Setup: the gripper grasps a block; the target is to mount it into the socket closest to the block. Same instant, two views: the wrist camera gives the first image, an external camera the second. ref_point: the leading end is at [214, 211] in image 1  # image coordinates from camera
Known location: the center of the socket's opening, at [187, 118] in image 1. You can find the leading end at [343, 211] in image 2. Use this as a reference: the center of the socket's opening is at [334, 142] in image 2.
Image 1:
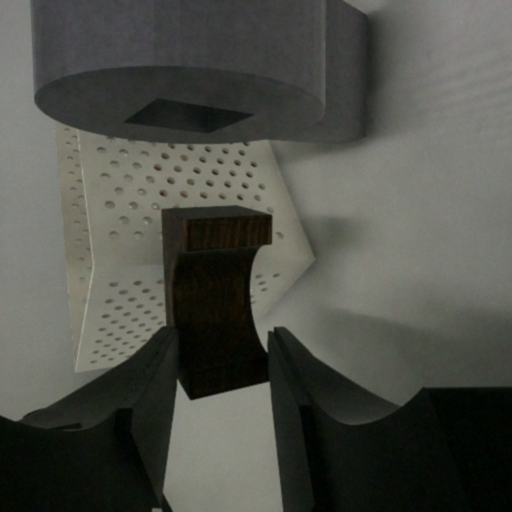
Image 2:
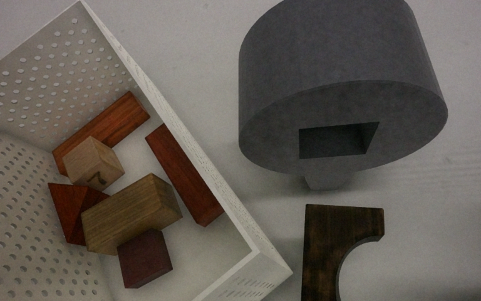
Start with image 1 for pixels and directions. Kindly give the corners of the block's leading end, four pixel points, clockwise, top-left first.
[160, 208], [237, 204], [273, 214], [184, 219]

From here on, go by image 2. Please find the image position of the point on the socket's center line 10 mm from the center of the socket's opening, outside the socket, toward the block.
[338, 163]

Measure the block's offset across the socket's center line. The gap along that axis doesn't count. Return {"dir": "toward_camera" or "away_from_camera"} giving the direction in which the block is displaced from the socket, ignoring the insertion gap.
{"dir": "away_from_camera"}

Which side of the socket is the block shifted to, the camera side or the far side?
The far side, 9.0 mm.

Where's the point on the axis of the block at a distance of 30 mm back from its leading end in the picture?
[343, 286]

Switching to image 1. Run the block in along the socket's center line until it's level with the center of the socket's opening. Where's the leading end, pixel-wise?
[213, 121]

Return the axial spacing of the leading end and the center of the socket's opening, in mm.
29.3 mm

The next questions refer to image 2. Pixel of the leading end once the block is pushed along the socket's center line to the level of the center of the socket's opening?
[334, 150]

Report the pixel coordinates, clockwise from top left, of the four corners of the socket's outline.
[298, 129], [380, 121], [365, 154], [299, 159]

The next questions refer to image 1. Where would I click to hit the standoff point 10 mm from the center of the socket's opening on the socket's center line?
[187, 150]

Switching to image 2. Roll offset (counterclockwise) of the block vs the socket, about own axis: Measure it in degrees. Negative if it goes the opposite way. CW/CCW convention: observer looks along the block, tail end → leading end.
8

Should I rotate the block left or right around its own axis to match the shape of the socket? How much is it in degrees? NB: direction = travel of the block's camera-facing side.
right, 8°

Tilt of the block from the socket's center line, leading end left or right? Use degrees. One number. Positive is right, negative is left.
9

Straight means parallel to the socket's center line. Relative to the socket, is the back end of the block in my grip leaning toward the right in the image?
No

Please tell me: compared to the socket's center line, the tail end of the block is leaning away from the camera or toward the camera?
away

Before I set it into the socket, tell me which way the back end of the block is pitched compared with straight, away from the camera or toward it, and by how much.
Away from the camera by 3°

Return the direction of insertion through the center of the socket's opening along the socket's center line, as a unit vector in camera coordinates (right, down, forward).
[0.00, -0.90, 0.43]

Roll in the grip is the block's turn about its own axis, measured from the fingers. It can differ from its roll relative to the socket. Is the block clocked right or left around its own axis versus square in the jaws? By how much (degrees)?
right, 22°

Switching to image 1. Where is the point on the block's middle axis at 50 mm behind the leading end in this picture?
[216, 349]
